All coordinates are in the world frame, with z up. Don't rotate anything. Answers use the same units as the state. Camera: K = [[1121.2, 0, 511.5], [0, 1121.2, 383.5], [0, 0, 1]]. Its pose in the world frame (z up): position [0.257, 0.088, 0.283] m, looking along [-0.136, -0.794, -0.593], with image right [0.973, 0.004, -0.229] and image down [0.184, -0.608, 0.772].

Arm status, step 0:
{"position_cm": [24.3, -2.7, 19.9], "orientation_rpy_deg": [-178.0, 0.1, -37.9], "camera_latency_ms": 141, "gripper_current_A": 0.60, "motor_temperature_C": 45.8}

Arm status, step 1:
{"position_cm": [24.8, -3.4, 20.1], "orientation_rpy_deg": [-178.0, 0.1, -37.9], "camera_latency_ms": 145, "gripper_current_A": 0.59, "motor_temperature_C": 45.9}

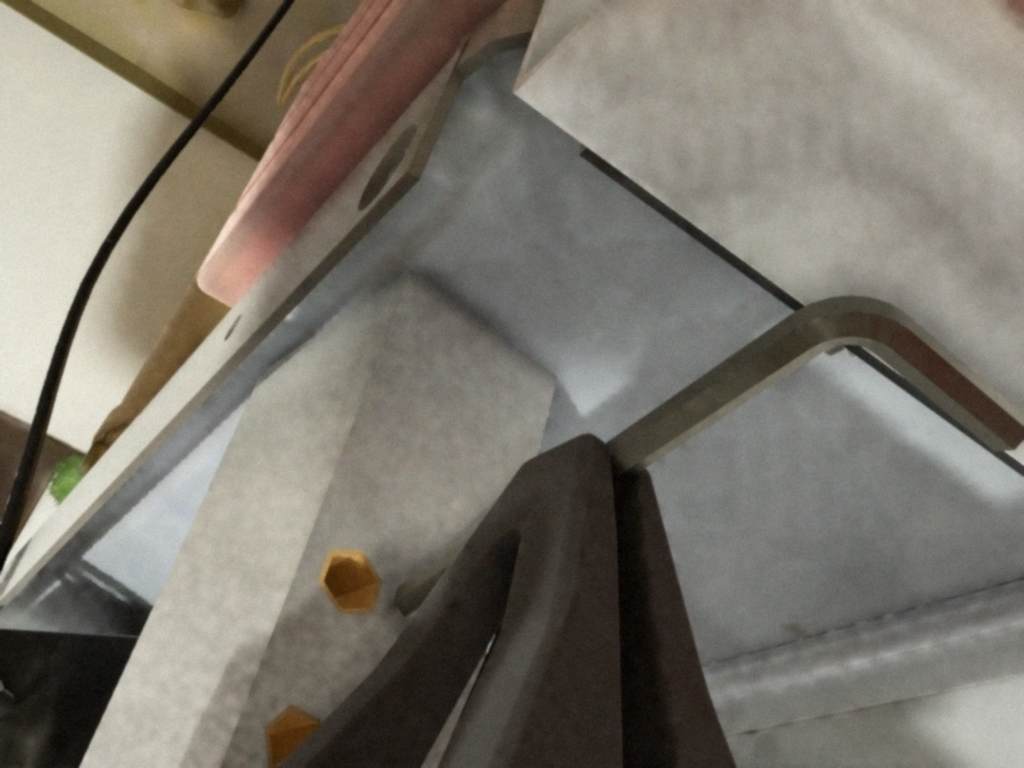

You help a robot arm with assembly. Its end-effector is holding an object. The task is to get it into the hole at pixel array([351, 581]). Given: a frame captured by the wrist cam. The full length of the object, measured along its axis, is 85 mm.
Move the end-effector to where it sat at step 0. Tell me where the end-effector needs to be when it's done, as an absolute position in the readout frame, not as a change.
[24.3, -2.7, 19.9]
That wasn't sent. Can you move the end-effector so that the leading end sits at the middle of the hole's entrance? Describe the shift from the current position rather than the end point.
[-0.8, 0.5, 0.1]
